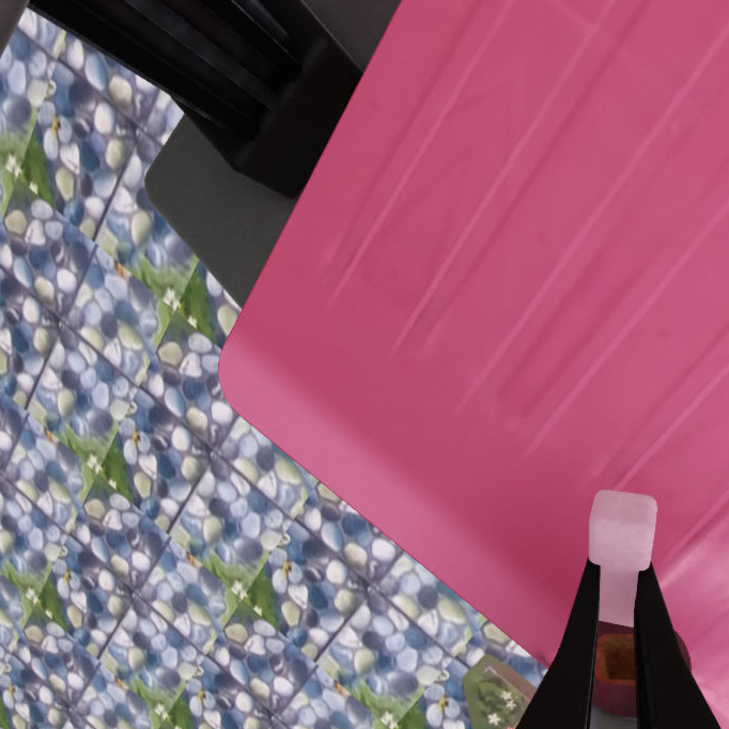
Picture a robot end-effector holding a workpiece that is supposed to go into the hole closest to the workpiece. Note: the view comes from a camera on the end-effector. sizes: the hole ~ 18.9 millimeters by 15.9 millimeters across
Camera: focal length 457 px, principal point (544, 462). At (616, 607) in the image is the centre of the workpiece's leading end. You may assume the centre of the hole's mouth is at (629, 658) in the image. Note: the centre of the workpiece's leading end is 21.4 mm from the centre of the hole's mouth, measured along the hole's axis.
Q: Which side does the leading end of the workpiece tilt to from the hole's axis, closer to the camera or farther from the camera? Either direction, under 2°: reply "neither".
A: farther

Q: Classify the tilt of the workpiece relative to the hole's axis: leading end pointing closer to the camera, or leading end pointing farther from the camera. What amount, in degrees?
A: 9° farther

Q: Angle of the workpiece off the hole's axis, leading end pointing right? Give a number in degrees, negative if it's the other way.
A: -5

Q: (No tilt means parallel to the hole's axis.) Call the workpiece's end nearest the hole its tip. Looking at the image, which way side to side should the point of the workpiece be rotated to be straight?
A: Right

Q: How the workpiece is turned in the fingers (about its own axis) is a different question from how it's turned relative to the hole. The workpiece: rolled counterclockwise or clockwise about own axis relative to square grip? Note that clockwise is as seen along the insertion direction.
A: clockwise

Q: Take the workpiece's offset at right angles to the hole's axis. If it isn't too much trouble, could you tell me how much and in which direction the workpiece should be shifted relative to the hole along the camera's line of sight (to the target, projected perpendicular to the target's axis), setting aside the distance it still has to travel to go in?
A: 5 mm toward the camera

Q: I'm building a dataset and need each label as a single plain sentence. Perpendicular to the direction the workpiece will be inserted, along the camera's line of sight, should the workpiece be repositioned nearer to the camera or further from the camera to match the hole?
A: It should be repositioned nearer to the camera.

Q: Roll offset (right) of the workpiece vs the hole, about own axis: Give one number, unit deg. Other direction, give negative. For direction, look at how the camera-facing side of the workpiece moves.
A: -7

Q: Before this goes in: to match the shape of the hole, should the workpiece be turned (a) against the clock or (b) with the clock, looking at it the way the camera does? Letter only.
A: a

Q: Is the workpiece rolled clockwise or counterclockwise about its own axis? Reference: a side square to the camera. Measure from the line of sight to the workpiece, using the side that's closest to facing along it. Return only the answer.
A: clockwise

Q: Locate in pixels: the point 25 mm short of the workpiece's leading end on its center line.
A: (619, 563)

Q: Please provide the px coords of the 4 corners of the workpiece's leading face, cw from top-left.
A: (595, 586), (642, 595), (638, 630), (588, 620)

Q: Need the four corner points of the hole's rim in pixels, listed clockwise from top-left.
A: (603, 637), (655, 639), (658, 681), (601, 678)

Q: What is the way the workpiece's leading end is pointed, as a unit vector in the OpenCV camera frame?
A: [0.06, 0.74, 0.67]

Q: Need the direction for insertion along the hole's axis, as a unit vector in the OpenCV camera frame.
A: [0.15, 0.83, 0.54]

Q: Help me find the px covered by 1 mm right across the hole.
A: 2.9

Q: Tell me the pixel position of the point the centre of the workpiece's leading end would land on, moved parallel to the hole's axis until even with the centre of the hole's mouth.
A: (619, 647)

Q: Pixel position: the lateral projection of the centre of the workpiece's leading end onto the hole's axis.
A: (626, 619)
